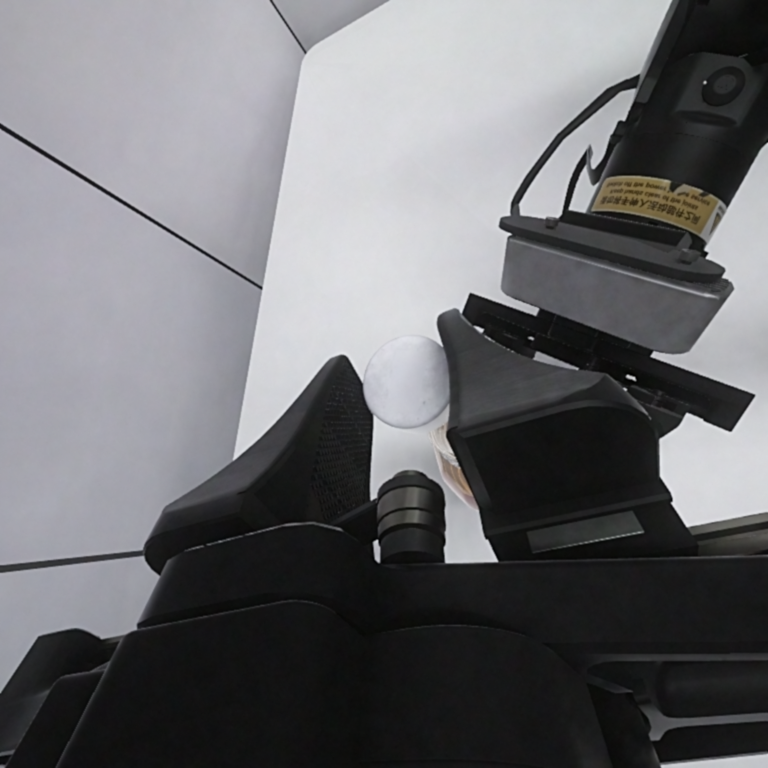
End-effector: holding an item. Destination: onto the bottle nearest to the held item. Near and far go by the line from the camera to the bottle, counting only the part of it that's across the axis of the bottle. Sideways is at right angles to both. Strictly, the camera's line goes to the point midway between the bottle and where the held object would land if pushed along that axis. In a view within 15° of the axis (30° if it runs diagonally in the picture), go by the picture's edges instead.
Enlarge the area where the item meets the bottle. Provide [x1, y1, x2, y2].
[370, 300, 590, 520]
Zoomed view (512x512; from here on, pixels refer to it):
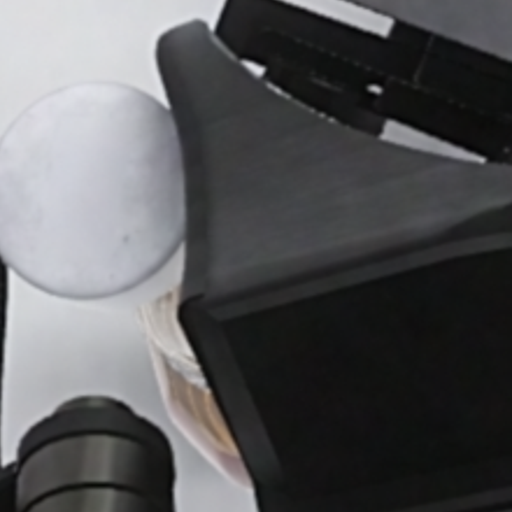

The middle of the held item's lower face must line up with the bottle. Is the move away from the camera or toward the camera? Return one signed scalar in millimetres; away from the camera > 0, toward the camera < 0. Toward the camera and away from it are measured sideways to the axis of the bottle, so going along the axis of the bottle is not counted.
-16.5

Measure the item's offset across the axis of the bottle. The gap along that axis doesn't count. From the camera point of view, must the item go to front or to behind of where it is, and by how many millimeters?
To front, 16.5 mm

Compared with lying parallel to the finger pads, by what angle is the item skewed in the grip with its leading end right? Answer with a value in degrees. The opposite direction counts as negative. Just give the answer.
0.8

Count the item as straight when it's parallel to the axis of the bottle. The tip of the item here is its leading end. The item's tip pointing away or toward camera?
away

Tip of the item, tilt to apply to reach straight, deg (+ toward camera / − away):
6.7°

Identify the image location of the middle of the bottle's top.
(212, 284)

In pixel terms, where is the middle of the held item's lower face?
(111, 206)

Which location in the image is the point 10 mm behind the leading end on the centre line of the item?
(89, 190)

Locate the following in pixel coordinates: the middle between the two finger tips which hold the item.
(72, 133)

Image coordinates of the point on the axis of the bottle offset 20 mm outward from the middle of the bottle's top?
(161, 256)

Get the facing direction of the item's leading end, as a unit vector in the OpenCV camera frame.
[0.37, 0.24, 0.90]

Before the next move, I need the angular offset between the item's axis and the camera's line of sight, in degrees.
21.5

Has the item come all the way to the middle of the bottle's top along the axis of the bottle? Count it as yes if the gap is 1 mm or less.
no

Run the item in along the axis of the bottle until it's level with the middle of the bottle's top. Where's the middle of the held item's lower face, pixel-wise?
(129, 217)
